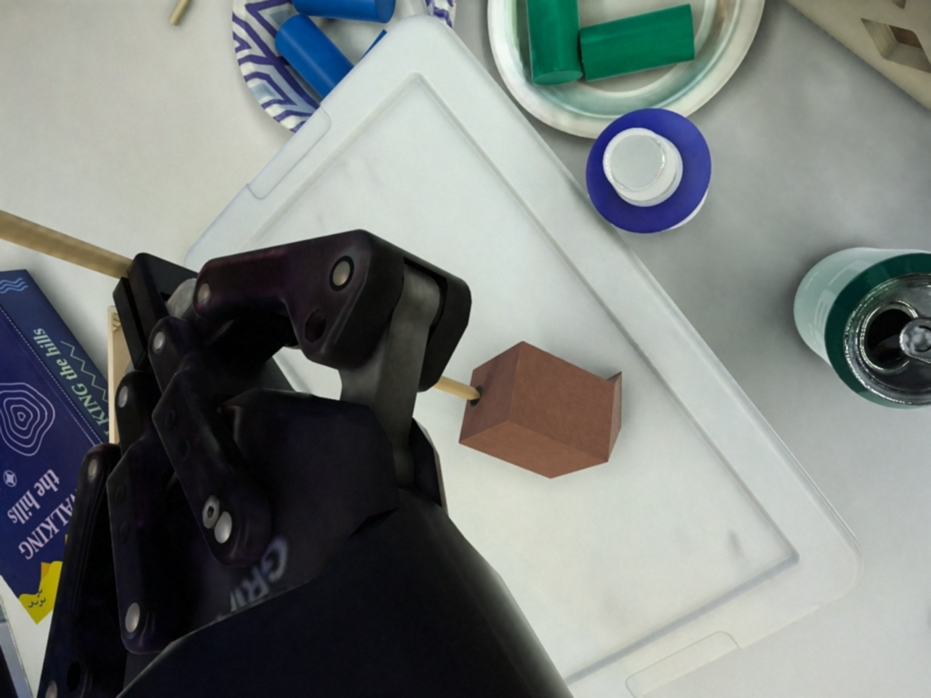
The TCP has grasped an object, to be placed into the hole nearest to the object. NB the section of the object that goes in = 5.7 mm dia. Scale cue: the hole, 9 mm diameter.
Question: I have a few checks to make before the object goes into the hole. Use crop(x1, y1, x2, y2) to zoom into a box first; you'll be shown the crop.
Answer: crop(420, 340, 520, 440)
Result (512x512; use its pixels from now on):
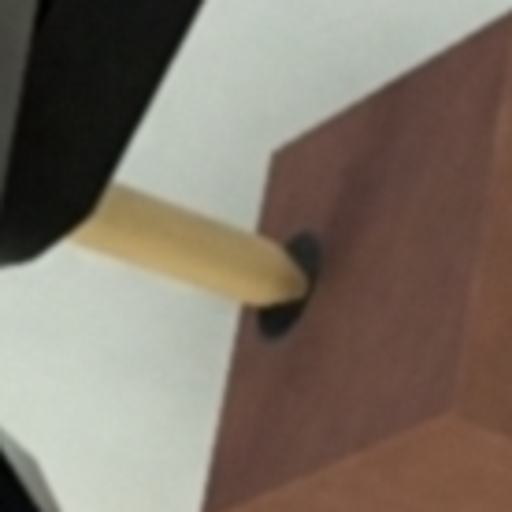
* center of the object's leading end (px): (299, 286)
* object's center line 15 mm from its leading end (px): (175, 242)
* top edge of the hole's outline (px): (309, 236)
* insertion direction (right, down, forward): [0.85, 0.38, 0.38]
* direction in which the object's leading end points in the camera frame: [0.67, 0.28, 0.69]
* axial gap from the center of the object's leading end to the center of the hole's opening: 1 mm
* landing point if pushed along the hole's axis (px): (312, 292)

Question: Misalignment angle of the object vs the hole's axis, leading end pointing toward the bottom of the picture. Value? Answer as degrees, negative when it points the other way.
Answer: -2

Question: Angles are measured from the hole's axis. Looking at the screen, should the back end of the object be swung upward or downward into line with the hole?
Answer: upward

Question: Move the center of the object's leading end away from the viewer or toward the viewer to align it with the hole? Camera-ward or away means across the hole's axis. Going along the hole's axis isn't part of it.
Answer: away

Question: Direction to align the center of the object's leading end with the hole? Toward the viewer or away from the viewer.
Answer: away

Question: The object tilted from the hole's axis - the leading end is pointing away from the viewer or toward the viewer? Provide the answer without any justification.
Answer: away

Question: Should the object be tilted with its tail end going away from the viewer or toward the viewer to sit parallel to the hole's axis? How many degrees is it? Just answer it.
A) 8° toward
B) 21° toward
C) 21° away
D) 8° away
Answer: C
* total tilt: 21°
